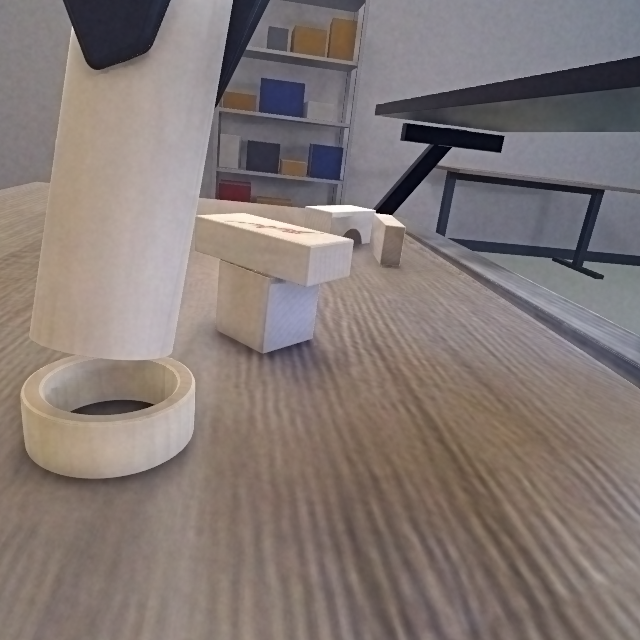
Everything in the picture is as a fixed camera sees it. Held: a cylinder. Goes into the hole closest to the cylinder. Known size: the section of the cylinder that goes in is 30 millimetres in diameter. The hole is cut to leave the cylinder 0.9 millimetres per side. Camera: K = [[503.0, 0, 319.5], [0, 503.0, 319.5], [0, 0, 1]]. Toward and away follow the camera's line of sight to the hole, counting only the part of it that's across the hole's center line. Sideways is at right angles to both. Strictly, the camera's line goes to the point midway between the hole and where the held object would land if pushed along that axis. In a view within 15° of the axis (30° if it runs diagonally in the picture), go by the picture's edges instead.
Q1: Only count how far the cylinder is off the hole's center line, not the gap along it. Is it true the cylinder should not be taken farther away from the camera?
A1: No
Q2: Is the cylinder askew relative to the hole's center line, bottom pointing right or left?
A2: left
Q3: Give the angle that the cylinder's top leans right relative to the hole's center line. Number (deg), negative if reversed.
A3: 9
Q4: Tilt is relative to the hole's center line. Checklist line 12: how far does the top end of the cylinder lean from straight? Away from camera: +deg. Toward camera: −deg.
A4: 10°
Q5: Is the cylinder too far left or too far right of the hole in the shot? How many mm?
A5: Left, 2 mm
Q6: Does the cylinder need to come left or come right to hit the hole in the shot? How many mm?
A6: Right, 2 mm
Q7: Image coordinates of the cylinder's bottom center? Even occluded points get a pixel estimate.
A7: (104, 342)
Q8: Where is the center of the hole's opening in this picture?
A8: (113, 380)
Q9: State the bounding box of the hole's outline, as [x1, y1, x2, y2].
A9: [40, 354, 178, 413]
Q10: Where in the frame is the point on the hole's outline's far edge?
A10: (112, 354)
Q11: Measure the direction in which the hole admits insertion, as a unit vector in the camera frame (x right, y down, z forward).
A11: [-0.11, 0.94, 0.33]
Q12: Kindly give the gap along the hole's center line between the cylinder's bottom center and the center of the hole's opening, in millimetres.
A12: 16
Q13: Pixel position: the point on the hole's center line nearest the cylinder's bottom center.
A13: (111, 321)
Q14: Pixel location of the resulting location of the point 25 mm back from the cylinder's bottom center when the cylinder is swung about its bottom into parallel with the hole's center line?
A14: (101, 233)
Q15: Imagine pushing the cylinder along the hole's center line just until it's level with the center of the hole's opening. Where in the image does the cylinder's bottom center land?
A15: (106, 406)
